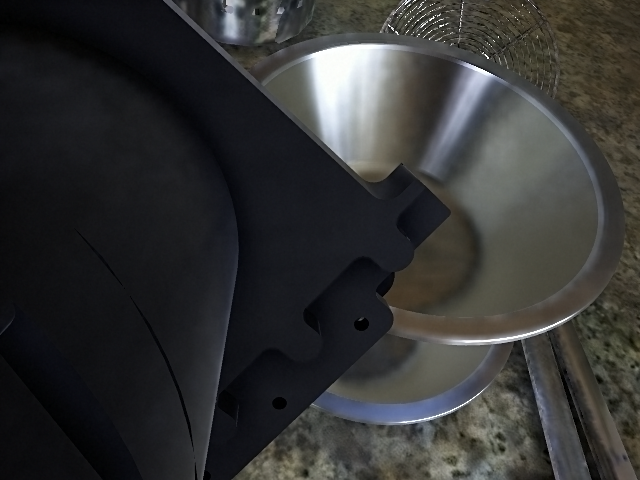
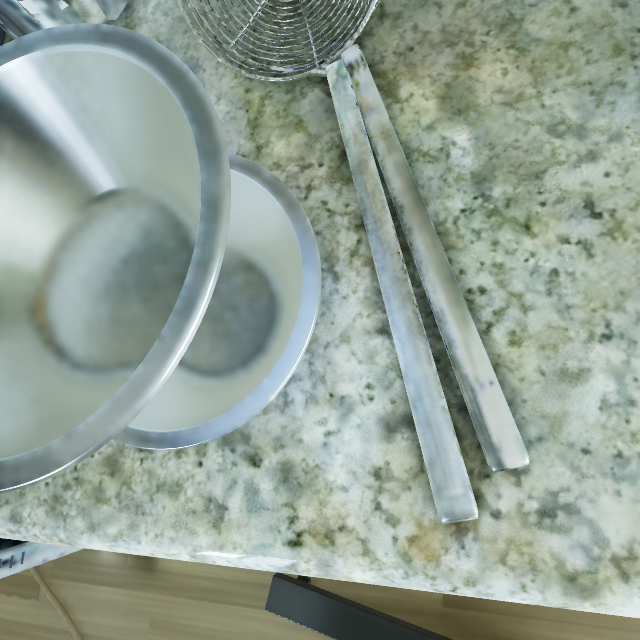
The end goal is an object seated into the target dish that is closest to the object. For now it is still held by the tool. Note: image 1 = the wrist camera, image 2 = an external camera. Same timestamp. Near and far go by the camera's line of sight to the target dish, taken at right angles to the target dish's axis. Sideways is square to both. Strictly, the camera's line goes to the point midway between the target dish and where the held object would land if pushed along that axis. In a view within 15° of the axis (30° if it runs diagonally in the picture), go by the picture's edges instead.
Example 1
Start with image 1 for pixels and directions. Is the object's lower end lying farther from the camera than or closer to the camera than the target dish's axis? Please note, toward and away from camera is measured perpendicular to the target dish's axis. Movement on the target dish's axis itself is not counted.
Closer

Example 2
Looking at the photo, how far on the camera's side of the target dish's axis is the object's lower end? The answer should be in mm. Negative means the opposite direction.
6.4

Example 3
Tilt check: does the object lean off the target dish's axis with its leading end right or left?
Right

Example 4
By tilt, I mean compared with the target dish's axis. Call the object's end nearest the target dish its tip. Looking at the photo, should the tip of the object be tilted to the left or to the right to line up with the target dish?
To the left.

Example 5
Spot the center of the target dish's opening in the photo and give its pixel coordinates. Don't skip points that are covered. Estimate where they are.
(371, 269)

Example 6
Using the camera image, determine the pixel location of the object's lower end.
(387, 239)

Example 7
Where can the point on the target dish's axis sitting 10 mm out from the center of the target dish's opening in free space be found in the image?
(377, 257)

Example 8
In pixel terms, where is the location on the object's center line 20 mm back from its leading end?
(400, 207)

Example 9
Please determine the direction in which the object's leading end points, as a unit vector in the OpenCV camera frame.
[-0.15, 0.60, 0.79]

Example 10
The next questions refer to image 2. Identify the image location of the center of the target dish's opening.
(170, 289)

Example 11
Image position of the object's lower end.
(120, 283)

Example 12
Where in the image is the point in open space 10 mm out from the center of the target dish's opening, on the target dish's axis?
(157, 283)

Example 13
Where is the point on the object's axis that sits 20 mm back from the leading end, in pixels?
(80, 266)

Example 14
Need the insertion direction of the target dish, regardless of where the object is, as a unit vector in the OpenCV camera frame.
[0.25, 0.21, 0.94]

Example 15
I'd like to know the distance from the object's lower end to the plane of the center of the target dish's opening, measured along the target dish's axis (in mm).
32.2

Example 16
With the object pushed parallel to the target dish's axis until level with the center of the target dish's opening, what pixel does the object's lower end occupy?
(168, 303)

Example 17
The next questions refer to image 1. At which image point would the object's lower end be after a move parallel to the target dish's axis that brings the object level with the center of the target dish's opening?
(368, 281)
